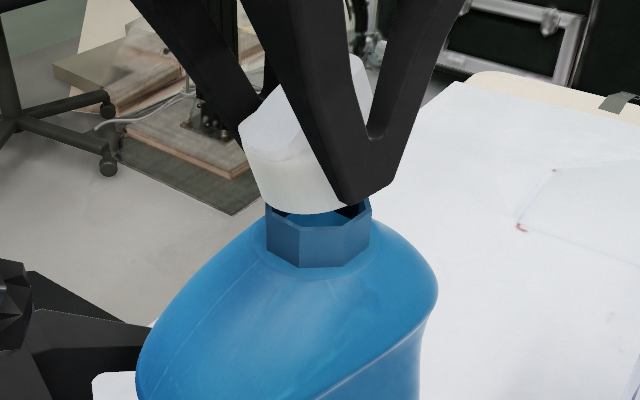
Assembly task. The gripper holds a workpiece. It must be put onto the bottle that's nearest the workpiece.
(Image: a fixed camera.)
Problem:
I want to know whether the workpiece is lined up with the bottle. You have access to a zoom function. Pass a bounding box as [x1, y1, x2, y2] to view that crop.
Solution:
[240, 80, 430, 270]
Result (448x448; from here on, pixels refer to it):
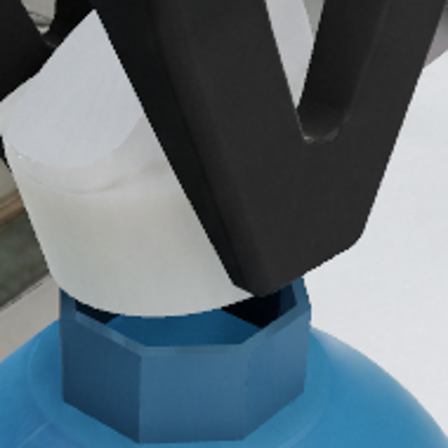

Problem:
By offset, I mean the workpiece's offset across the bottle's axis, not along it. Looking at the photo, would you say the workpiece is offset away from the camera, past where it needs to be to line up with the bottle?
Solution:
Yes

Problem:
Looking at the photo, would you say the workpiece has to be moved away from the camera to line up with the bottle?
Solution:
No

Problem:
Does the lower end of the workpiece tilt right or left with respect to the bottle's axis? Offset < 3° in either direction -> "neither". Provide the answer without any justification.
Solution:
right

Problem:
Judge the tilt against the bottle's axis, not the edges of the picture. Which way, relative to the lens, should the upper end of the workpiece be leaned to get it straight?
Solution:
Away from the lens

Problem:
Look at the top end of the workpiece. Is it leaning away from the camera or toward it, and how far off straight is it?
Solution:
Toward the camera, 5 degrees

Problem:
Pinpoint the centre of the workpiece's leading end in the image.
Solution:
(196, 216)

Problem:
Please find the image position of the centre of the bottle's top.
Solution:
(182, 281)

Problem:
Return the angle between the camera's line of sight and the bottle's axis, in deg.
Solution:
56°

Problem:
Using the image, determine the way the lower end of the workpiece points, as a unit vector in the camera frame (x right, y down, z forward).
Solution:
[0.23, 0.77, 0.60]

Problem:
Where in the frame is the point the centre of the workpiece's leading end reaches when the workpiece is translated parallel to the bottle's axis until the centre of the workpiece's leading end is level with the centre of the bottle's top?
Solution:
(194, 257)
